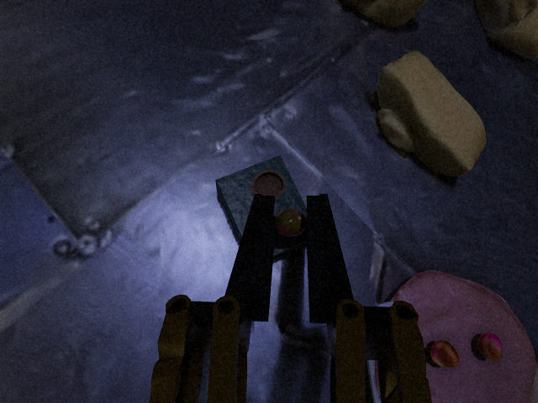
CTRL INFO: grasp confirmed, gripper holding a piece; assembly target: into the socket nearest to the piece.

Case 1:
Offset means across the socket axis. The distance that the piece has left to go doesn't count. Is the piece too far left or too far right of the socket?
left

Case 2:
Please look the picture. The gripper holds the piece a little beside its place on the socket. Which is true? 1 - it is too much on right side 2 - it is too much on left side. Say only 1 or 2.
2

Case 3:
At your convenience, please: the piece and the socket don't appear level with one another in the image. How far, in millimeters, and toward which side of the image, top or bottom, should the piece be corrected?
Toward the top, 4.4 mm

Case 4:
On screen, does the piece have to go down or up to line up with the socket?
Up
